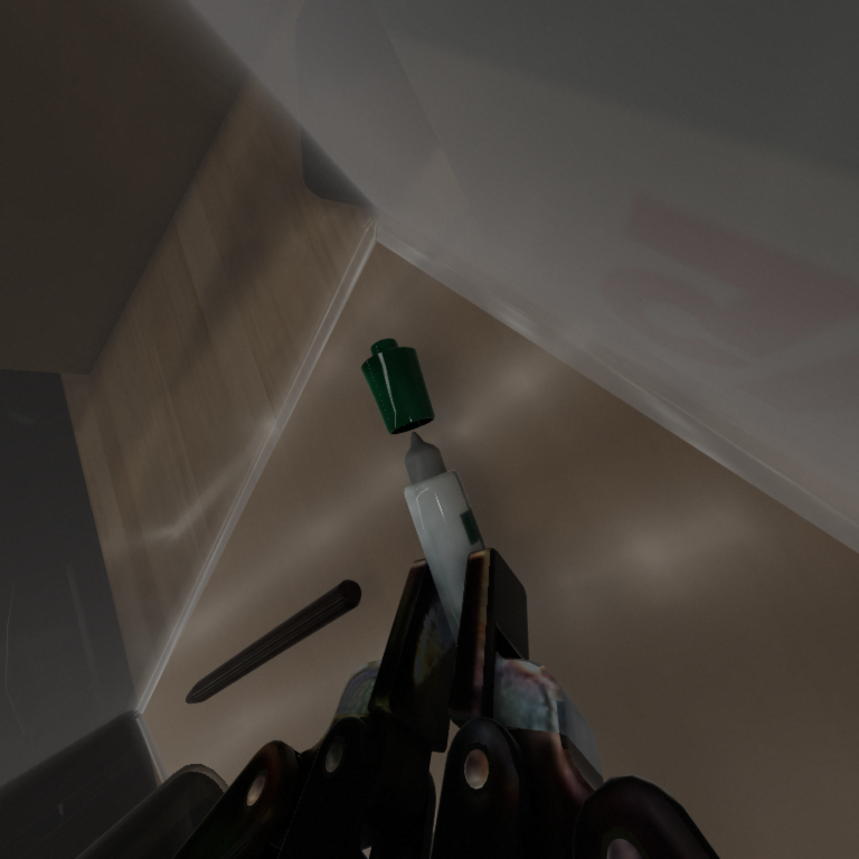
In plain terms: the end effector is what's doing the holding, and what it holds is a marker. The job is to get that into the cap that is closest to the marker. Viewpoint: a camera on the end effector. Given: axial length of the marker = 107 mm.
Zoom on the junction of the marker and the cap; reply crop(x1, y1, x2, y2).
crop(270, 360, 500, 590)
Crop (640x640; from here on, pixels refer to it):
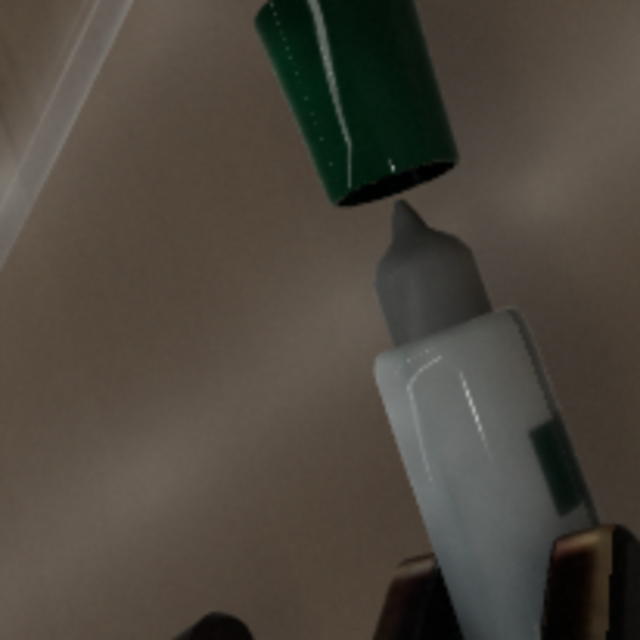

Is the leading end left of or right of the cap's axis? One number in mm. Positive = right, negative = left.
-0.4

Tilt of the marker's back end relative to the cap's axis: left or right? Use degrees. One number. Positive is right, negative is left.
0

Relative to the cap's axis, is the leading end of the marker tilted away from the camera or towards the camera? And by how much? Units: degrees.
1 degree away

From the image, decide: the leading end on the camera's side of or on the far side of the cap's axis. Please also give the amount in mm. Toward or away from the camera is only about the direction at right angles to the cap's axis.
Unclear from this view: probably between 3.0 mm to the camera's side and 7.0 mm to the far side. A closer look or another angle would help.

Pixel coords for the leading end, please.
x=398, y=200

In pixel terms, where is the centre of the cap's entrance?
x=396, y=184

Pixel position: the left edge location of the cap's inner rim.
x=337, y=205

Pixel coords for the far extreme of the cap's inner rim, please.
x=399, y=192

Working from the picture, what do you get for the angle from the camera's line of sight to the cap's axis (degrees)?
81

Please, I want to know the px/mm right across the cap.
9.2

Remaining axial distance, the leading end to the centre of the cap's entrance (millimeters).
1.4 mm

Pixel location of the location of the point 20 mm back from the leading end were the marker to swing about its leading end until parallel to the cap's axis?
x=460, y=373

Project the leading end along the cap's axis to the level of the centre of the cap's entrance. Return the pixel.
x=394, y=188
